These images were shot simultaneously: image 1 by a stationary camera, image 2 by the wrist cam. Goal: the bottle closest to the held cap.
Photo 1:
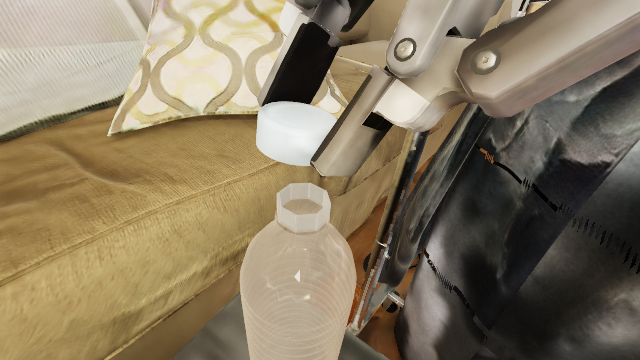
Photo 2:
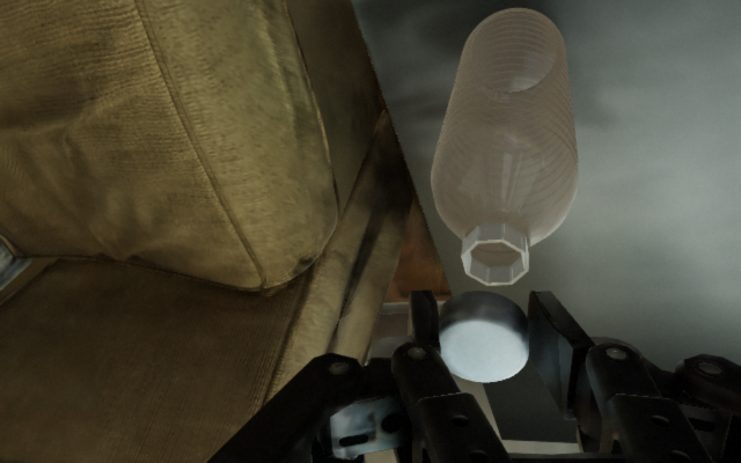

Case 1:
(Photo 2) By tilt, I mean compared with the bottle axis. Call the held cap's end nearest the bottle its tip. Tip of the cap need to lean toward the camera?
Yes

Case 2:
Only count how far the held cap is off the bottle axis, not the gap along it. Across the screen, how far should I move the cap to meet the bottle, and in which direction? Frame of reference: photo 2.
2.8 mm to the right

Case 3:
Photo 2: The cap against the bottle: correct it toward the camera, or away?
toward the camera

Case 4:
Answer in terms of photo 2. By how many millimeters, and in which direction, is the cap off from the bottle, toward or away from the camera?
3.6 mm away from the camera
